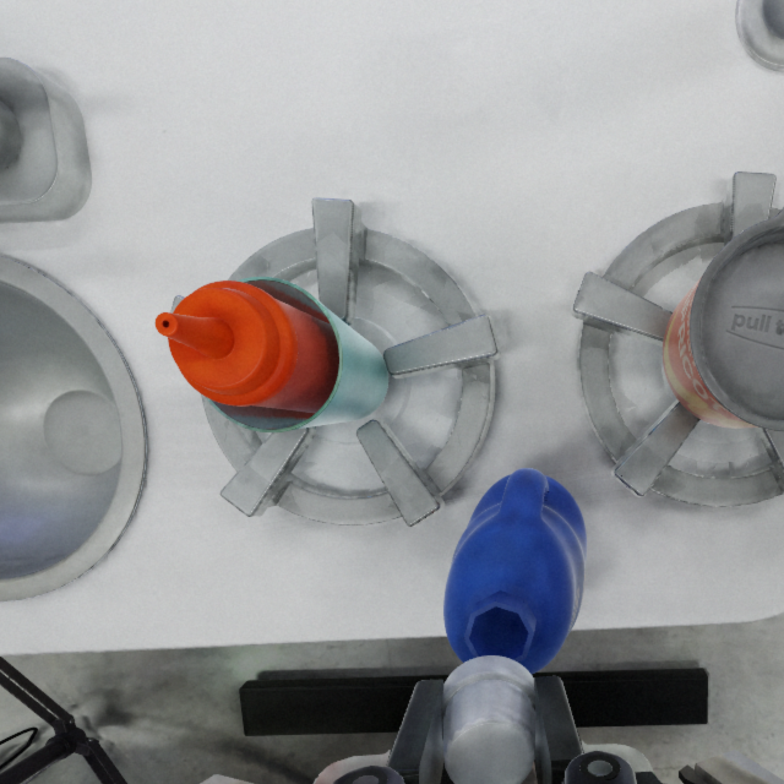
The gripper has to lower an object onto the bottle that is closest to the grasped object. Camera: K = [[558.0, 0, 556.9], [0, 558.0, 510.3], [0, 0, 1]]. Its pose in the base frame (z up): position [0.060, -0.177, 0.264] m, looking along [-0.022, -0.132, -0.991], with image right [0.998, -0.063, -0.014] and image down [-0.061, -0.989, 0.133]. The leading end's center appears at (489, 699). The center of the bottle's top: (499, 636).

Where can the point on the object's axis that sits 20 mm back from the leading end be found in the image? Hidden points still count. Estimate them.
(489, 748)
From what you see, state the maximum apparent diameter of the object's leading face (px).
99 px
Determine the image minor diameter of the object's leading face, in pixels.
88 px
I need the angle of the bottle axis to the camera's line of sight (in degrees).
21.3°
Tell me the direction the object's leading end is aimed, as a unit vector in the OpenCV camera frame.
[-0.11, -0.21, 0.97]
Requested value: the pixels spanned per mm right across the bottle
3.6
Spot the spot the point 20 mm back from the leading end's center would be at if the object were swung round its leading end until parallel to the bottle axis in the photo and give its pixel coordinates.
(477, 742)
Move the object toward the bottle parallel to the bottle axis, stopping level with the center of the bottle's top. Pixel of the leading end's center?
(497, 673)
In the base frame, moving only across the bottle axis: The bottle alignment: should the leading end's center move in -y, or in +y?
+y
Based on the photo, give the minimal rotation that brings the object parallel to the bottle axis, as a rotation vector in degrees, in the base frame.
[-5, -7, 0]
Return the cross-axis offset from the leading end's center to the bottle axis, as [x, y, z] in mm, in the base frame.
[1.3, 10.7, 0.0]
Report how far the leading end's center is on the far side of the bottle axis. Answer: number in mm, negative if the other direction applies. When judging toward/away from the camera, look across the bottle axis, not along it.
10.4
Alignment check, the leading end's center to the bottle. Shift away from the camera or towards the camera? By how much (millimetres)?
Towards, 10.4 mm
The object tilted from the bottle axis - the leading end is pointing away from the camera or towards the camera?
Towards
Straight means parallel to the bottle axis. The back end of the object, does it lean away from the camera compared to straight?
Yes
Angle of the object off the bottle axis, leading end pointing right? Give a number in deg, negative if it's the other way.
-8.2
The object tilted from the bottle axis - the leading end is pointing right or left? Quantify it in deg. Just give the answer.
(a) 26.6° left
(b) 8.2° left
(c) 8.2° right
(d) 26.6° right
b
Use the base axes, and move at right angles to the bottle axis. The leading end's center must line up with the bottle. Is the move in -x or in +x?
+x
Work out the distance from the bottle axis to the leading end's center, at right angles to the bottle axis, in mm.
10.8 mm
